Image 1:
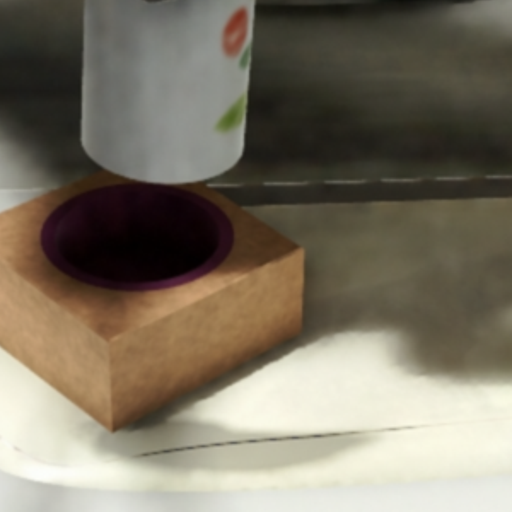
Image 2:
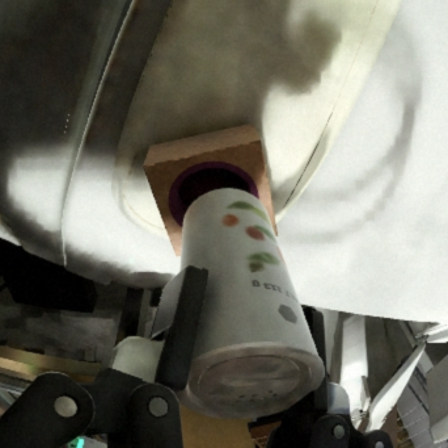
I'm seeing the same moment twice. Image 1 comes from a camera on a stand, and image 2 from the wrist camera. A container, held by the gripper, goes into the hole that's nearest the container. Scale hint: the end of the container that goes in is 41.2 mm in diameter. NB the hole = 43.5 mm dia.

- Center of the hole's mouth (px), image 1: (137, 235)
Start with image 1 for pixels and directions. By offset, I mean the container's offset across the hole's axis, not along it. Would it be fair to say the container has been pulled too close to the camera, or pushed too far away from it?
pulled
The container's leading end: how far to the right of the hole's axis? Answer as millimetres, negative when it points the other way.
6.9
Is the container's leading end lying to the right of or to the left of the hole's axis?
Right
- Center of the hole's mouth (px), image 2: (213, 202)
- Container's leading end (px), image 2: (226, 226)
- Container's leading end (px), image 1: (162, 142)
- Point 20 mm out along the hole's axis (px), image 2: (215, 223)
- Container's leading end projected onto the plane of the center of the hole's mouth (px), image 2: (222, 194)
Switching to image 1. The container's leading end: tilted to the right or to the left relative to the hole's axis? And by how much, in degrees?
3° left
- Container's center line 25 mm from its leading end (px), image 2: (230, 258)
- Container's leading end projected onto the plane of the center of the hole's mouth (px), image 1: (164, 239)
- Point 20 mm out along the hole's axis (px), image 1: (136, 171)
